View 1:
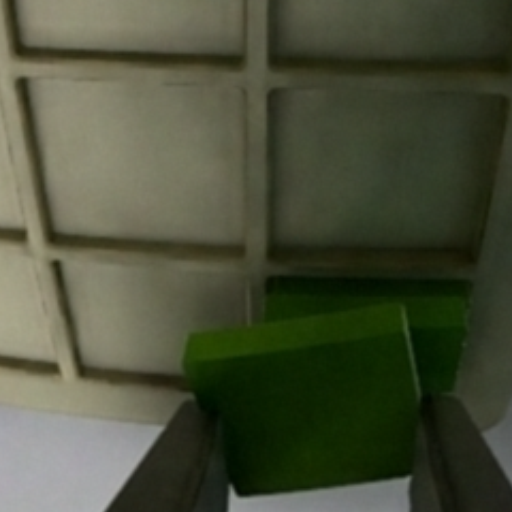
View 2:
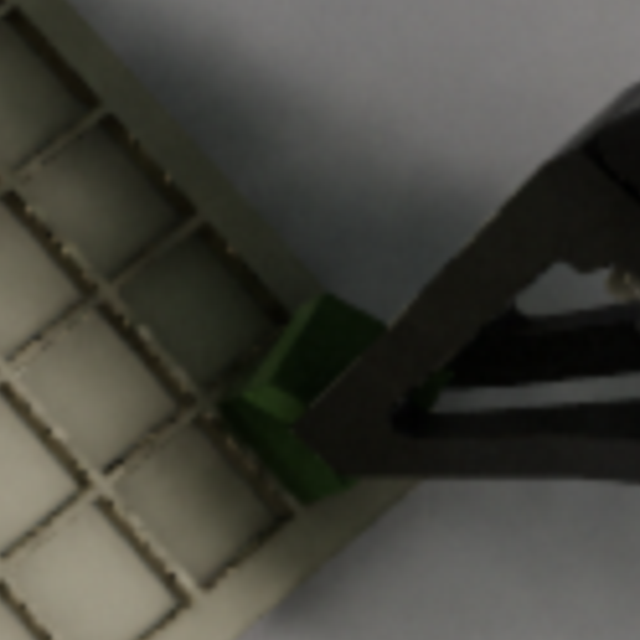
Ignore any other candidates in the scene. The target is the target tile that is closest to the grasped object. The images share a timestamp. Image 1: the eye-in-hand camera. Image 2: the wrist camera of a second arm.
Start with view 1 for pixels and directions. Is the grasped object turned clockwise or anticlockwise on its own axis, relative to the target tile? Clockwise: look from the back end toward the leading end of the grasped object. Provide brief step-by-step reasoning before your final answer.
Across its leading end, its midline runs from (214, 405) to (417, 377)
Matched to the target tile, that would run from (210, 390) to (417, 393)
So it's rolled about 13° anticlockwise
Answer: anticlockwise
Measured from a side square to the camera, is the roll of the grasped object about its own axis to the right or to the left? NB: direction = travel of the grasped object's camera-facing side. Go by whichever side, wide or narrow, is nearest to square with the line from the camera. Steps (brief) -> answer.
Across its leading end, its midline runs from (214, 405) to (417, 377)
Square to the camera, that would run from (210, 391) to (417, 392)
So it's rolled about 12° to the left
Answer: left
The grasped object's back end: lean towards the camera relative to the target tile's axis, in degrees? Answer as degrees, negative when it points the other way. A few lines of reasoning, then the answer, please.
Leading end at (314, 393)
10 mm back along its center line: (313, 454)
If it were straight, that would be at (311, 461)
The difference has a component of 6.8 px nearer to the camera
At about 4.52 px/mm, that's 6.8 / 4.52 = 1.5 mm
Its back end leans asin(1.5 / 10) = 9° that way, so its leading end points further from the camera
Answer: 9
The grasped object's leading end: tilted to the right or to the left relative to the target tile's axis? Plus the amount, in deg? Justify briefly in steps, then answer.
Leading end at (314, 393)
10 mm back along its center line: (313, 454)
If it were straight, that would be at (311, 461)
The difference has a component of 1.9 px to the right
At about 8.92 px/mm, that's 1.9 / 8.92 = 0.2 mm
Its back end leans asin(0.2 / 10) = 1° that way, so its leading end points to the left
Answer: 1° left
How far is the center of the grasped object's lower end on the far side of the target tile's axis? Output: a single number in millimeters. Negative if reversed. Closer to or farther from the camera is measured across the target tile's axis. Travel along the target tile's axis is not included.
-5.9
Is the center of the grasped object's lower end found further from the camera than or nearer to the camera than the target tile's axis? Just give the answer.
nearer
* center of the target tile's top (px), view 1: (359, 388)
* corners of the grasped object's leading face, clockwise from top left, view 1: (186, 332), (402, 300), (429, 443), (239, 468)
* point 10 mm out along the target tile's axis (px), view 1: (360, 451)
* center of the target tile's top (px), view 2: (346, 403)
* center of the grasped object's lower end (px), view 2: (335, 387)
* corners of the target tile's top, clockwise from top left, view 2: (255, 389), (343, 316), (435, 417), (348, 492)
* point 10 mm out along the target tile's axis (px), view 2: (405, 384)
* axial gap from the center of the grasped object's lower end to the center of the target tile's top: 5.3 mm
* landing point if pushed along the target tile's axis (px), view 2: (304, 398)
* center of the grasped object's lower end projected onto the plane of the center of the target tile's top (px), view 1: (315, 361)
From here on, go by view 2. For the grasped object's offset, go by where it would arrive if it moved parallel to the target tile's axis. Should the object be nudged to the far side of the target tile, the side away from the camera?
Yes
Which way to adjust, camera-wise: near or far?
Far.
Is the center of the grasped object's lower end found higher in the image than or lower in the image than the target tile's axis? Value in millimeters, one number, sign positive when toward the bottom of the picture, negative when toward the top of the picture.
-3.5
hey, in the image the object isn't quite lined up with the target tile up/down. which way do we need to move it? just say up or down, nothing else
down
